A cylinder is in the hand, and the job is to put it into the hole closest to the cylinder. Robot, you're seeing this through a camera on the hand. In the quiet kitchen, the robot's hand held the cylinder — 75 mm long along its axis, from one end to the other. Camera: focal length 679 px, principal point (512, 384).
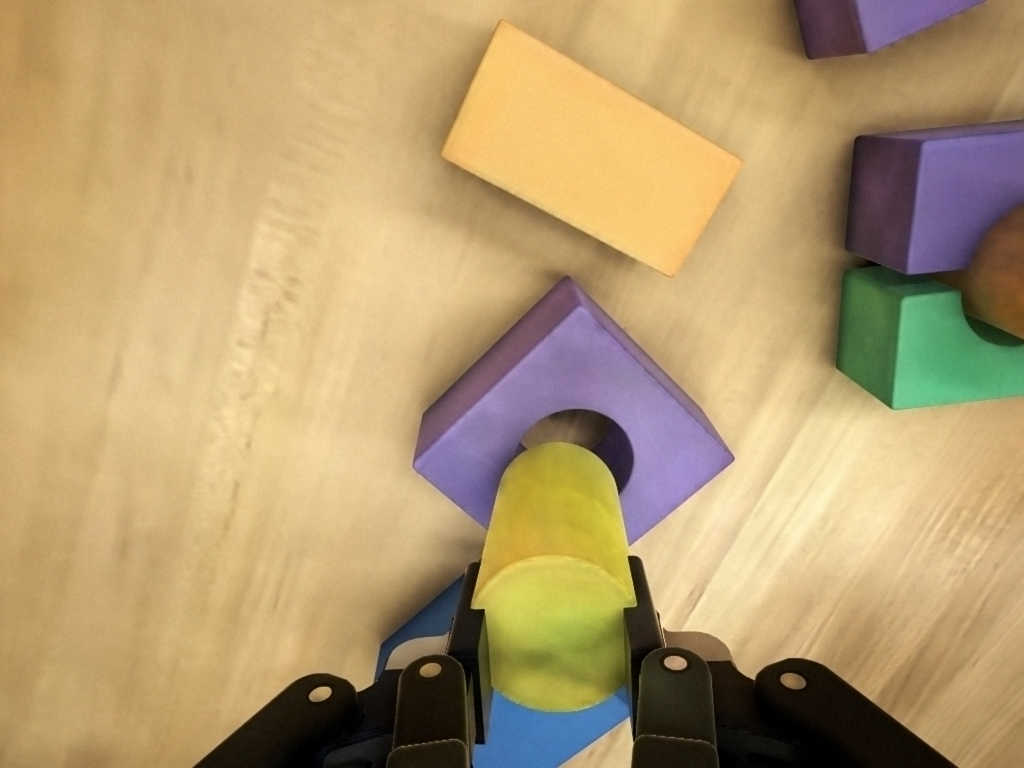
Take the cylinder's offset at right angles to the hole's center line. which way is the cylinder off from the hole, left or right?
left
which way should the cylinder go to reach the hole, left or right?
right
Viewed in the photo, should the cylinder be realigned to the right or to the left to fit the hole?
Right
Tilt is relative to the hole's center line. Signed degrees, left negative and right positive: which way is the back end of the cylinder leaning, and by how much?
-4°
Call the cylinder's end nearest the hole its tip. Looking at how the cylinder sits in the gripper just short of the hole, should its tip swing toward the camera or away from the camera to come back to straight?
Its tip should swing 9° toward the camera.
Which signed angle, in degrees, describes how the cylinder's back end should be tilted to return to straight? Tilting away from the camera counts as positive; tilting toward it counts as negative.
+9°
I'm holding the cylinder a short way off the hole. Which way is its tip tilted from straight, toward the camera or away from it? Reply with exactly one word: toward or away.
away
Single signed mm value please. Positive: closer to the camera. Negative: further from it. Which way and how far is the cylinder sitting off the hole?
-7.1
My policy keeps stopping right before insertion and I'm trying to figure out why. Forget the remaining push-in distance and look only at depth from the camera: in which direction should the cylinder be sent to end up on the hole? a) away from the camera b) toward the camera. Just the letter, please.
b
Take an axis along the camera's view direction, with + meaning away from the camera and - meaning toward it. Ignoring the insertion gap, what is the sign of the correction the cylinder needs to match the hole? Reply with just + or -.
-
